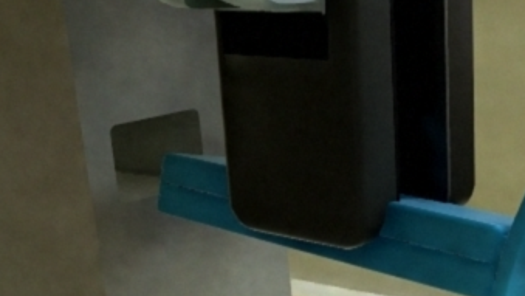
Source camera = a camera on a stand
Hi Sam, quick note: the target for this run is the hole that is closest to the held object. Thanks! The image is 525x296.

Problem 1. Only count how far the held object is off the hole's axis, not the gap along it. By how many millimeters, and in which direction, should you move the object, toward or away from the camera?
1 mm toward the camera

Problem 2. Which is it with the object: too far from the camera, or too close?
Too far from the camera, 1 mm.

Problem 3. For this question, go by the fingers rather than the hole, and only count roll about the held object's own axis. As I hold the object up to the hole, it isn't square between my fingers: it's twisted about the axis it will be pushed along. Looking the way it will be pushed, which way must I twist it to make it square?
Counterclockwise

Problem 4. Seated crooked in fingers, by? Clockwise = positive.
+14°

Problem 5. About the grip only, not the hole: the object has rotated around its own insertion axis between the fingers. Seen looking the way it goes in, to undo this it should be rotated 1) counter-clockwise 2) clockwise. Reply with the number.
1

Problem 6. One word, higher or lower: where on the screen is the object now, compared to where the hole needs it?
lower

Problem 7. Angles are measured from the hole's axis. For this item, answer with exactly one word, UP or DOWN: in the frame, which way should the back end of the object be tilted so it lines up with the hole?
UP

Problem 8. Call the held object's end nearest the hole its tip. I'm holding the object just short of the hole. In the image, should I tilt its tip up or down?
Down

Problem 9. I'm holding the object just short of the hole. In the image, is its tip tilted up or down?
Up

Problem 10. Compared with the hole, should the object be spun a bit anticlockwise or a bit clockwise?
anticlockwise
